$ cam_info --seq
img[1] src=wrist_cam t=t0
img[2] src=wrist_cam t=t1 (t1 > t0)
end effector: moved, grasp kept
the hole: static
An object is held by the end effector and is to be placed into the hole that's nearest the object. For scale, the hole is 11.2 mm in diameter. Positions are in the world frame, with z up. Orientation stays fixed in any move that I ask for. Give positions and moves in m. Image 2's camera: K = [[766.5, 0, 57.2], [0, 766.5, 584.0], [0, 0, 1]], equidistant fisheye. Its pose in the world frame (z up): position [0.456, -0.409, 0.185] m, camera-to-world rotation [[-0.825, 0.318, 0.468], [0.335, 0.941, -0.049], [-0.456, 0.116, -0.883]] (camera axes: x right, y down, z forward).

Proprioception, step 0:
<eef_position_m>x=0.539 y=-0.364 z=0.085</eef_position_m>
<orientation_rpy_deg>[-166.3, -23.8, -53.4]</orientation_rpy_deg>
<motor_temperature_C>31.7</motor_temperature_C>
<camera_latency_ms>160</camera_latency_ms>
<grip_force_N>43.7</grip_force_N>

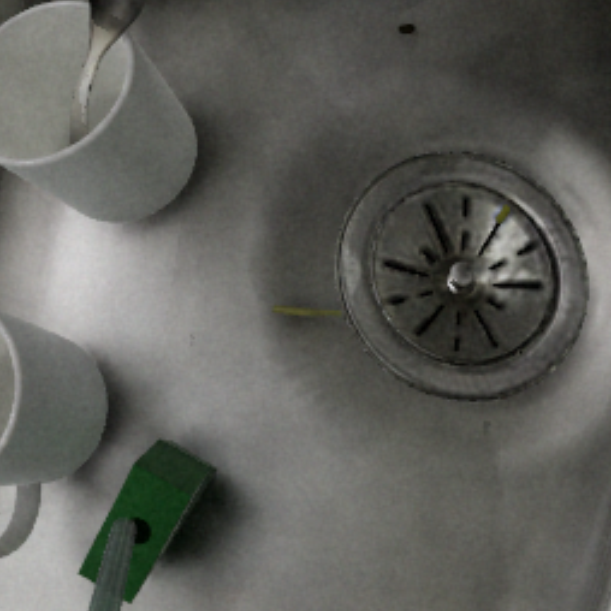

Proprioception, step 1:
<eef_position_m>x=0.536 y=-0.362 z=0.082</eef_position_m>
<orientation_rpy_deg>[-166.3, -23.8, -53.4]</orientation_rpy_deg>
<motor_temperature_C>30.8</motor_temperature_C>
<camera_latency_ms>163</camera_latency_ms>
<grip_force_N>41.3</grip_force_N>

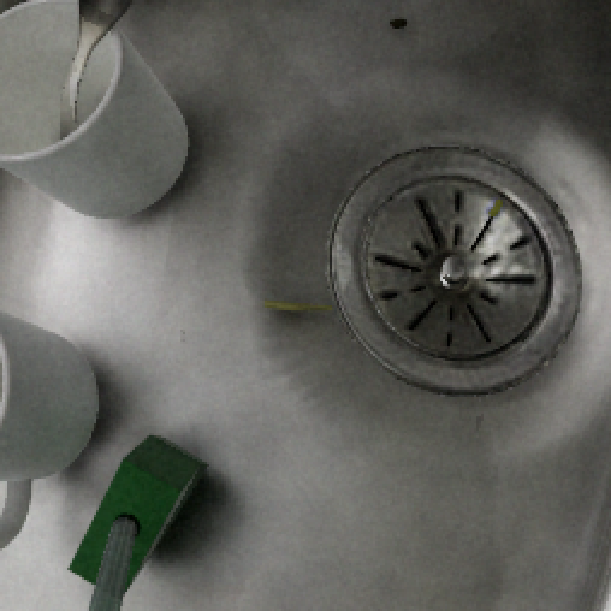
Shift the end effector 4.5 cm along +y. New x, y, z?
x=0.536 y=-0.317 z=0.082
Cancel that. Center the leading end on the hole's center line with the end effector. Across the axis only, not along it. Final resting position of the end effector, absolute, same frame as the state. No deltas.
x=0.536 y=-0.362 z=0.082
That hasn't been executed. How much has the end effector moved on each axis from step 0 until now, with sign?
x=-0.003 y=0.002 z=-0.003
